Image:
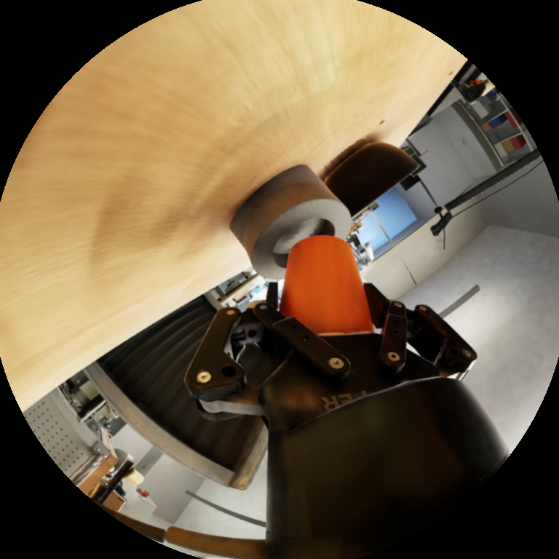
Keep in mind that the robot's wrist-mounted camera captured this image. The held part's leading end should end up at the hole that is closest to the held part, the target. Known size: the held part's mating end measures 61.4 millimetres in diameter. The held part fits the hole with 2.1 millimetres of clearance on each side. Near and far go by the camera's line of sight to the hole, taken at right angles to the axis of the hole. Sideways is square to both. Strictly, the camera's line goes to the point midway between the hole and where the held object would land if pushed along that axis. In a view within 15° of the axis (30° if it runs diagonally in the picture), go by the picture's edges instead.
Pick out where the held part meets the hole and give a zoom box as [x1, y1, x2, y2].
[270, 200, 440, 370]
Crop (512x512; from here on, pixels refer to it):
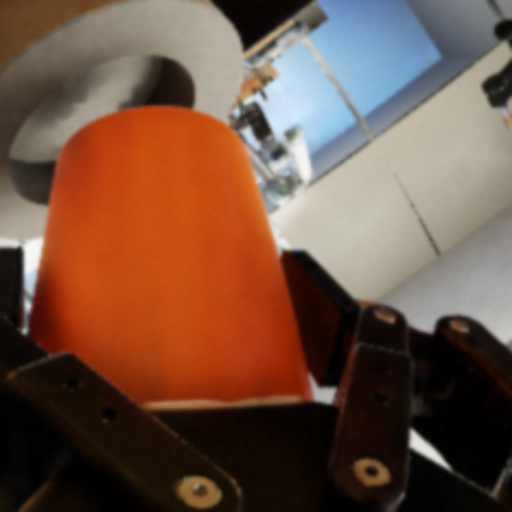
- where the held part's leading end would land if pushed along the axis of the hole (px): (128, 123)
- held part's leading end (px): (151, 157)
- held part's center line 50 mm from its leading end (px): (160, 319)
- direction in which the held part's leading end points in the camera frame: [0.04, -0.91, 0.41]
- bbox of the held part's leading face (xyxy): [61, 101, 241, 200]
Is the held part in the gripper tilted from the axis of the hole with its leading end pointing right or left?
right
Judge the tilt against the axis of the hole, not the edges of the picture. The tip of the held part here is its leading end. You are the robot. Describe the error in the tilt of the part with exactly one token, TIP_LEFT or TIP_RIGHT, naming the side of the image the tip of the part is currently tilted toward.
TIP_RIGHT
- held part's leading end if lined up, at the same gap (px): (127, 171)
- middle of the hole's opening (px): (105, 137)
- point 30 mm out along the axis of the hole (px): (153, 212)
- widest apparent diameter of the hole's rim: 211 px
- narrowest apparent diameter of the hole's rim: 117 px
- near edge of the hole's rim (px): (65, 83)
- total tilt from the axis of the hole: 26°
